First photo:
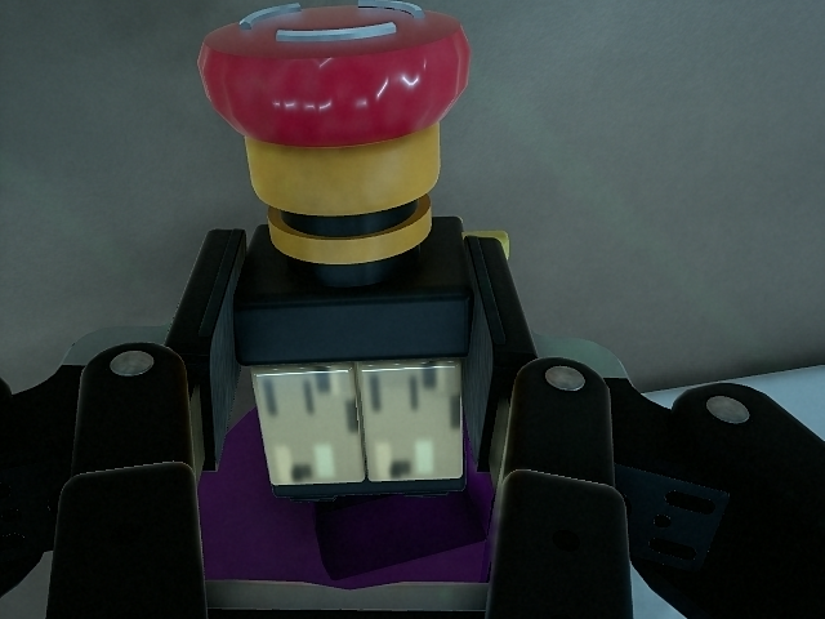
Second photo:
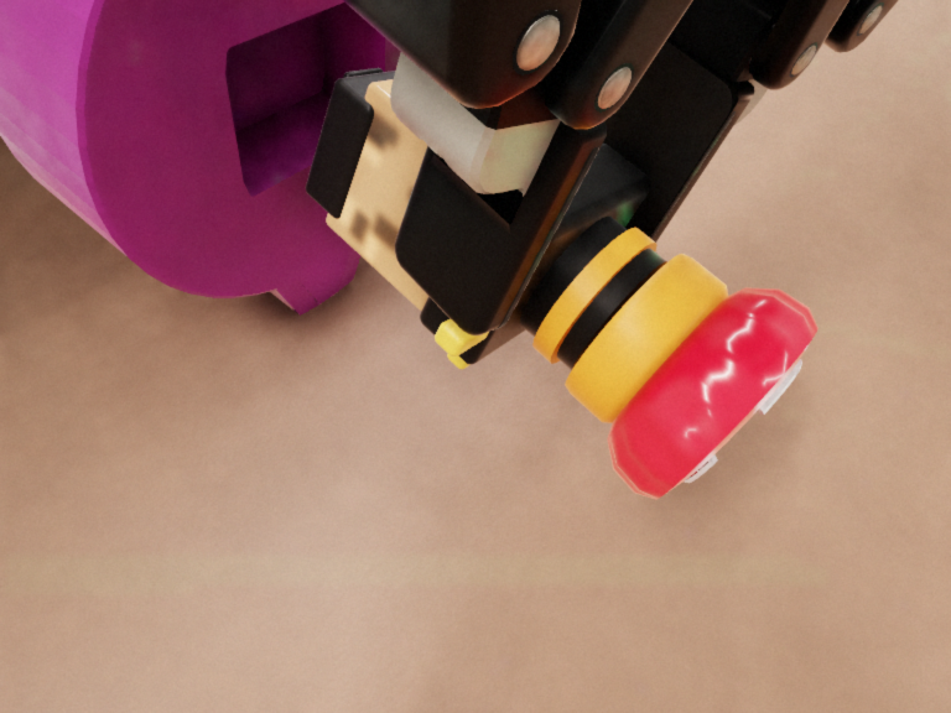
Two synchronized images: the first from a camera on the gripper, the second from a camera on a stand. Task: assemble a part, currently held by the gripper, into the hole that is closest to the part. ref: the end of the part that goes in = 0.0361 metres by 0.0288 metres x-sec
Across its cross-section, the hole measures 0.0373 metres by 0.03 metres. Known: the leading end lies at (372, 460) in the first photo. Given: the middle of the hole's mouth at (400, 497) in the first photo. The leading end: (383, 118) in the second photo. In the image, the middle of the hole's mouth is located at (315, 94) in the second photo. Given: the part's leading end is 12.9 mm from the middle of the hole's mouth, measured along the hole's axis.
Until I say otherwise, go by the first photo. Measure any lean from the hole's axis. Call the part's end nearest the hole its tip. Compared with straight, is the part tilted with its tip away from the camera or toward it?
It's tilted with its tip toward the camera.

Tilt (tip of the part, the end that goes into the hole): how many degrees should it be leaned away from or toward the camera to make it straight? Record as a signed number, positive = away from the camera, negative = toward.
9°

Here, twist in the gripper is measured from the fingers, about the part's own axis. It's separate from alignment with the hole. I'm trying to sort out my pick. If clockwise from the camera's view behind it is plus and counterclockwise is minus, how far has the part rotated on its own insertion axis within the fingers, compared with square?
3°

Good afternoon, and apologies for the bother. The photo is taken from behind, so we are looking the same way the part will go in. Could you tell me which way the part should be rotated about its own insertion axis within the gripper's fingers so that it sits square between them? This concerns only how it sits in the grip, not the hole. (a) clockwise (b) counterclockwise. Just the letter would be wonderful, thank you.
b

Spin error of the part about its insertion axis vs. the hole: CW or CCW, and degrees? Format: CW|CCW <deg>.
CW 15

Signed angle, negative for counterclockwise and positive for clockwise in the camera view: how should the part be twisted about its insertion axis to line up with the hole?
-15°

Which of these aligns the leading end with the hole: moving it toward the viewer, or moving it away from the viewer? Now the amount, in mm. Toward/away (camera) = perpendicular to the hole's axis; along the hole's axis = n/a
0 mm
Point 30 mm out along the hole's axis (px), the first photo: (392, 396)
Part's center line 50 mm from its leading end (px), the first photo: (351, 230)
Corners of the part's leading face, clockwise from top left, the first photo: (290, 426), (457, 420), (464, 498), (275, 505)
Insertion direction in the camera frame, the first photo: [0.04, 0.78, 0.63]
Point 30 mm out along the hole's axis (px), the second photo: (434, 168)
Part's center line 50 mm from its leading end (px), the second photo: (583, 288)
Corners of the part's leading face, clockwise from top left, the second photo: (330, 71), (463, 54), (423, 153), (298, 187)
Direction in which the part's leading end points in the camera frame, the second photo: [-0.71, -0.66, 0.23]
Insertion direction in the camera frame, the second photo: [-0.76, -0.55, 0.33]
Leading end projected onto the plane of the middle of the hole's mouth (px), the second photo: (335, 88)
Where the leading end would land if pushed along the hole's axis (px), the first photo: (376, 500)

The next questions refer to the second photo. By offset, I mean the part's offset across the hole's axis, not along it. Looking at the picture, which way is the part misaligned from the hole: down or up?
Up

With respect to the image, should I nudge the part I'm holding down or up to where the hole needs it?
down
